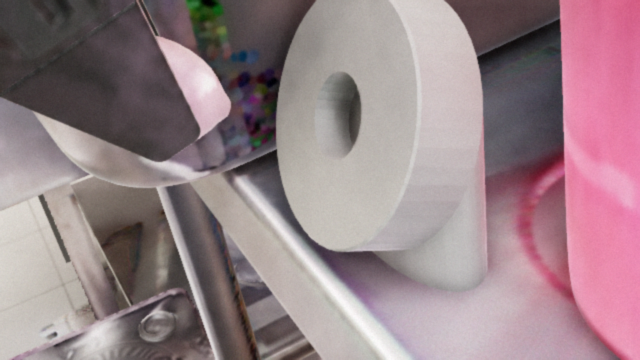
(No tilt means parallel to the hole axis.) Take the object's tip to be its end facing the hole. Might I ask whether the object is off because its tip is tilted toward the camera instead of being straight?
No

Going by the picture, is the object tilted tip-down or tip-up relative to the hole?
tip-down

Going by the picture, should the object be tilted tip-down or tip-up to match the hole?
tip-up

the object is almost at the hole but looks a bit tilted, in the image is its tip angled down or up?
its tip is angled down.
